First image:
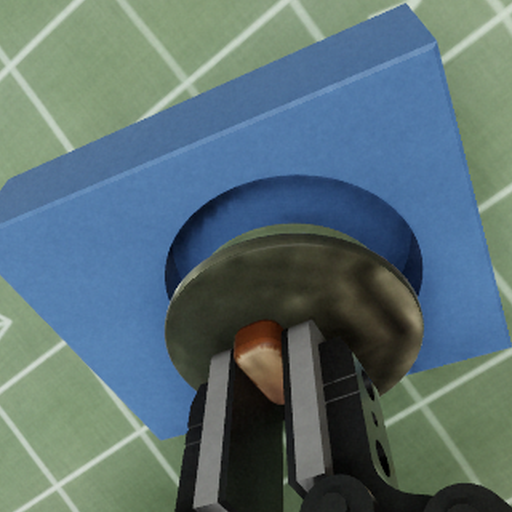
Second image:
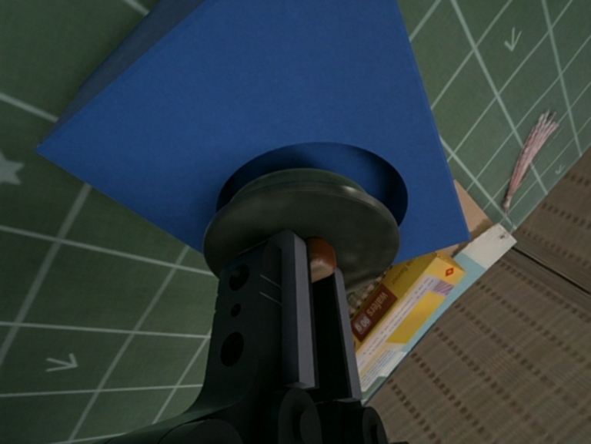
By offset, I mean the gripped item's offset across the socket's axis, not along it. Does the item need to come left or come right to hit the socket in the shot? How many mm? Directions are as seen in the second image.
Right, 4 mm

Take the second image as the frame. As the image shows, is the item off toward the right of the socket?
No
